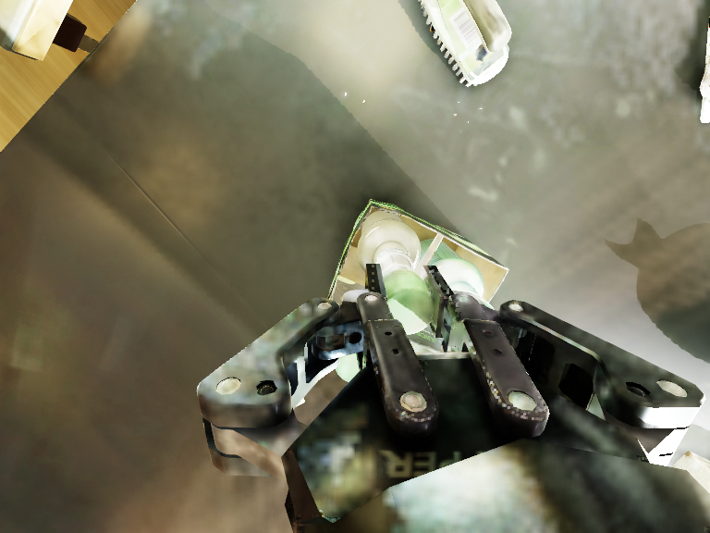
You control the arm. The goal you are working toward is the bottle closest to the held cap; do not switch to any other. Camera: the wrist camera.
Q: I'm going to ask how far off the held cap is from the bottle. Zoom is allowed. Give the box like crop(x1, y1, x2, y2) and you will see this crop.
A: crop(340, 230, 440, 330)
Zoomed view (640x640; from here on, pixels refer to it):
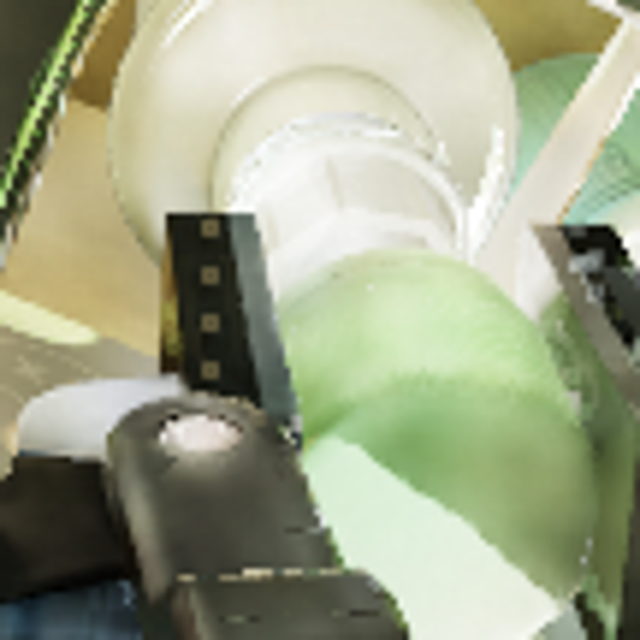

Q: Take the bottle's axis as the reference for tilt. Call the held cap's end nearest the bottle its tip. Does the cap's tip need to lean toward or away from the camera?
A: It needs to lean away from the camera.

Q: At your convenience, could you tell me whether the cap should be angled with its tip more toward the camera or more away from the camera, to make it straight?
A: Away

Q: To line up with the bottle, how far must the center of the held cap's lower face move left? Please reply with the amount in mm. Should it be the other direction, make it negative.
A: 0.2

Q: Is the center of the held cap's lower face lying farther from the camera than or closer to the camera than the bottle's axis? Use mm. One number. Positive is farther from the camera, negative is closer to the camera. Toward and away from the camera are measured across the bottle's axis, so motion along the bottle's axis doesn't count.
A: 1.5

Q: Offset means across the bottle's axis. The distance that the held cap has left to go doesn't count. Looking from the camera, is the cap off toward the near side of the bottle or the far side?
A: Far side

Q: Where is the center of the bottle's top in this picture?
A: (366, 317)

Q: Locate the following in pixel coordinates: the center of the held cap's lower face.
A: (389, 384)

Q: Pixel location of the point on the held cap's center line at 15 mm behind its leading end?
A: (418, 476)

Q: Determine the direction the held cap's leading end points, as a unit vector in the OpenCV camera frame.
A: [-0.02, -0.39, 0.92]

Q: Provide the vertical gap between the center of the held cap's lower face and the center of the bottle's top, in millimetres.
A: 13.1

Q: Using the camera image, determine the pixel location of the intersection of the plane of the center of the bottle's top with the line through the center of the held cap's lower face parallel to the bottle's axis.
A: (373, 332)

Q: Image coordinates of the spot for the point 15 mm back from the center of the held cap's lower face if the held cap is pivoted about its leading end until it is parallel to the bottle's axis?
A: (410, 455)
